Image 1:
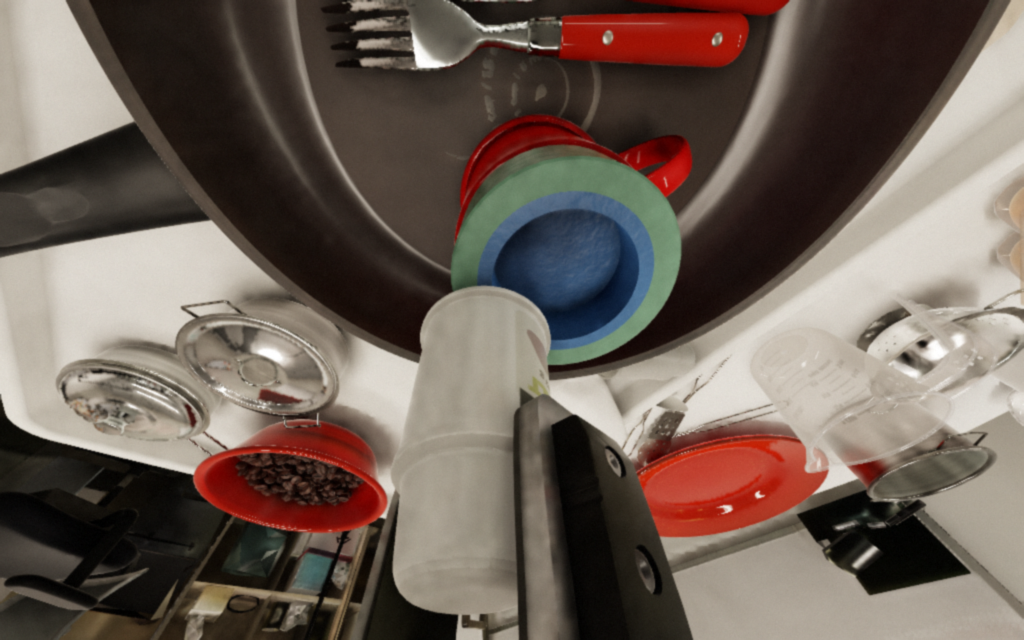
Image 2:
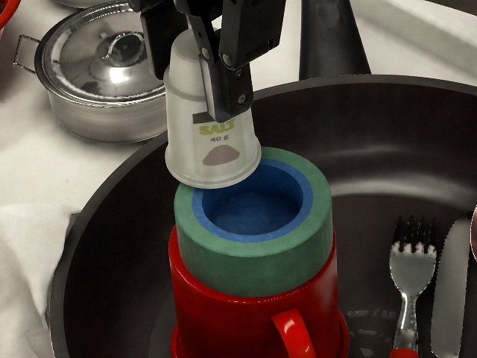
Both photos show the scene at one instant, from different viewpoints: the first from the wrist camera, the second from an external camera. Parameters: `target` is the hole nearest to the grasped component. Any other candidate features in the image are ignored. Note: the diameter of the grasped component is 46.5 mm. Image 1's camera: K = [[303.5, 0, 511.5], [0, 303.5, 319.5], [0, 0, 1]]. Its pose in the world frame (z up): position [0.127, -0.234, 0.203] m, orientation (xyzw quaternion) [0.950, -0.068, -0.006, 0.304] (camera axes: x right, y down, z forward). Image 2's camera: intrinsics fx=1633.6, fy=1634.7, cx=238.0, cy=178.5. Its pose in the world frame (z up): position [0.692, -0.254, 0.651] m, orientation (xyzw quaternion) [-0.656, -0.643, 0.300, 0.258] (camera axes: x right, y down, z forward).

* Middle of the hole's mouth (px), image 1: (564, 283)
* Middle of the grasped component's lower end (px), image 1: (486, 340)
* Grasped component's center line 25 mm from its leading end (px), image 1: (482, 394)
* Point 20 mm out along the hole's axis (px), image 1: (577, 318)
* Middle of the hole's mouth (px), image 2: (252, 199)
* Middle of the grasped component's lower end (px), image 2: (213, 156)
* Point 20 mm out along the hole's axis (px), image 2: (250, 168)
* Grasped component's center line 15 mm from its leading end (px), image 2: (211, 133)
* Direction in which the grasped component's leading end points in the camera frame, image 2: [0.07, 0.73, 0.68]
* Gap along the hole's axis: 1.2 mm
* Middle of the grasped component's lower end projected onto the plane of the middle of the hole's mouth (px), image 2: (213, 158)
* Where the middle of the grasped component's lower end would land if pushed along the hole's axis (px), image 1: (486, 338)

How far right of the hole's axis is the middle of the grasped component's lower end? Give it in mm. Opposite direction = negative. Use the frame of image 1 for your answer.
-29.1

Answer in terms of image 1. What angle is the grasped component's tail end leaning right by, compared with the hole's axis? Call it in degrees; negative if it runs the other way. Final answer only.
0

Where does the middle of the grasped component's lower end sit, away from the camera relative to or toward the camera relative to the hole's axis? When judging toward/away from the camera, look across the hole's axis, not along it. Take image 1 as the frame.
Away

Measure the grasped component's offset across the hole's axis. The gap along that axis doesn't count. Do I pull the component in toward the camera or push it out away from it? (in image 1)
Pull it in toward the camera, 19.5 mm.

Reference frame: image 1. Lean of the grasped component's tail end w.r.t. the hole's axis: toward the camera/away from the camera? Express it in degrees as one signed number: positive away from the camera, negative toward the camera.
0

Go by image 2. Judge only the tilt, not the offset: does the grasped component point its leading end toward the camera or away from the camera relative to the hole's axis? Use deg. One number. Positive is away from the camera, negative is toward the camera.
0
